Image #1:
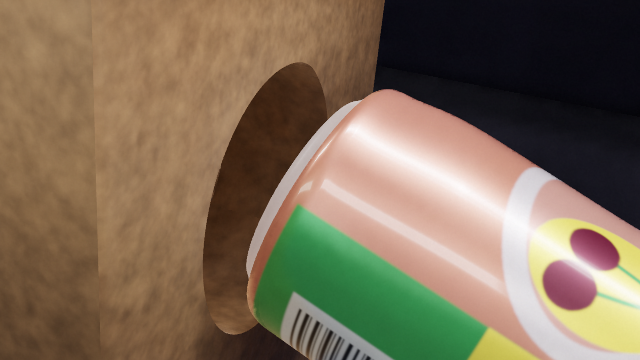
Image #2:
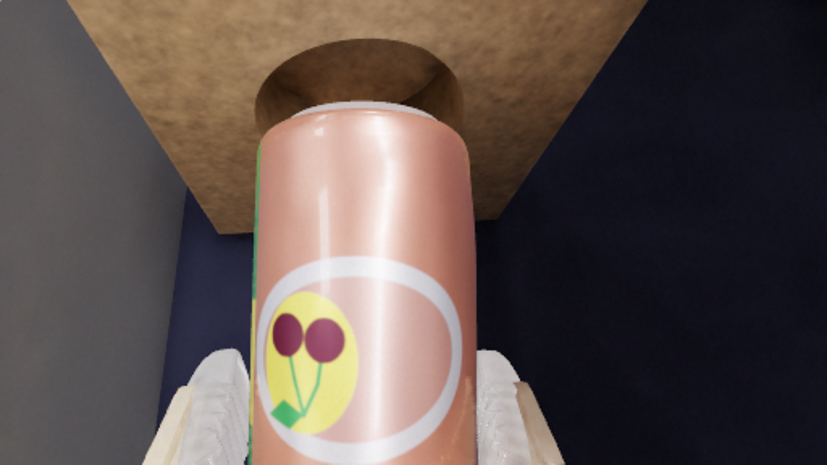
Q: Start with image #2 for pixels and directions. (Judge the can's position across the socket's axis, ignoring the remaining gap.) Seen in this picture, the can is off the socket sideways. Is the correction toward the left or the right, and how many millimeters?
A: Toward the left, 0.7 mm

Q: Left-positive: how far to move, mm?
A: 0.7 mm

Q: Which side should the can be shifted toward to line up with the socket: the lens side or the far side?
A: the far side

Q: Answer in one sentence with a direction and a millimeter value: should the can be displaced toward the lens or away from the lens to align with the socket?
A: It should be displaced 4.6 mm away from the lens.

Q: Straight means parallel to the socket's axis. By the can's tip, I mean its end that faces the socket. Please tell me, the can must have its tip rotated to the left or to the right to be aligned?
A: To the left.

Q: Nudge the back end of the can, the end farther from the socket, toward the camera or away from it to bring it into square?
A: Toward the camera
